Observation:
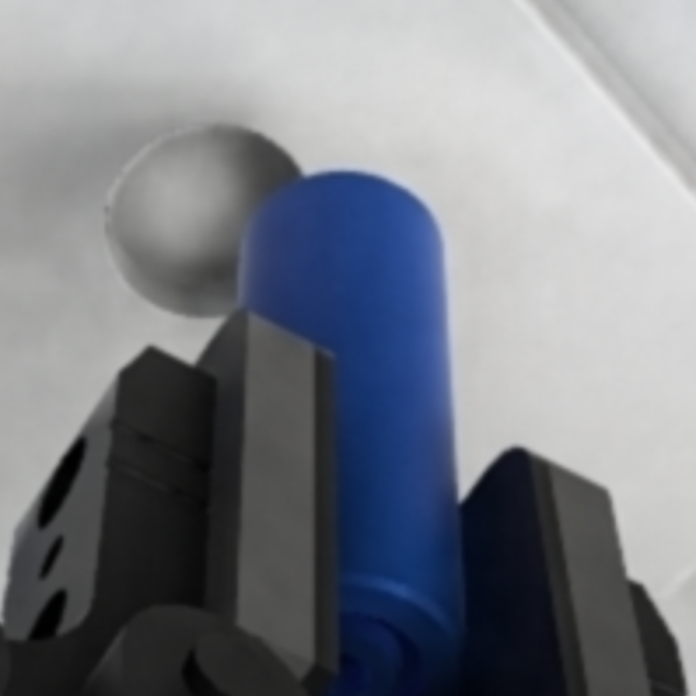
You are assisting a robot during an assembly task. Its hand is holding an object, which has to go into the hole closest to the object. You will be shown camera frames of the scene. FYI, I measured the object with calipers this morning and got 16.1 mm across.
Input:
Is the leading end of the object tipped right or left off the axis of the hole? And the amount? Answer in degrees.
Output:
right, 9°
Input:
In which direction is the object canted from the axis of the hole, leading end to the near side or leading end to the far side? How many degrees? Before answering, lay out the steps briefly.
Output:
Leading end at (342, 254)
30 mm back along its center line: (342, 490)
If it were straight, that would be at (398, 425)
The difference has a component of 52.1 px to the far side
At about 12.75 px/mm, that's 52.1 / 12.75 = 4.1 mm
Its back end leans asin(4.1 / 30) = 8° that way, so its leading end points to the near side
=> near side, 8°
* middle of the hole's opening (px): (209, 222)
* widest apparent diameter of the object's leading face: 204 px
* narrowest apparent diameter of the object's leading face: 170 px
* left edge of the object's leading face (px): (243, 272)
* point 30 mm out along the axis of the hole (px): (245, 380)
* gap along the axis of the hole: 12.8 mm
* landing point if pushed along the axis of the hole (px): (322, 193)
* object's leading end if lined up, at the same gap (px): (223, 285)
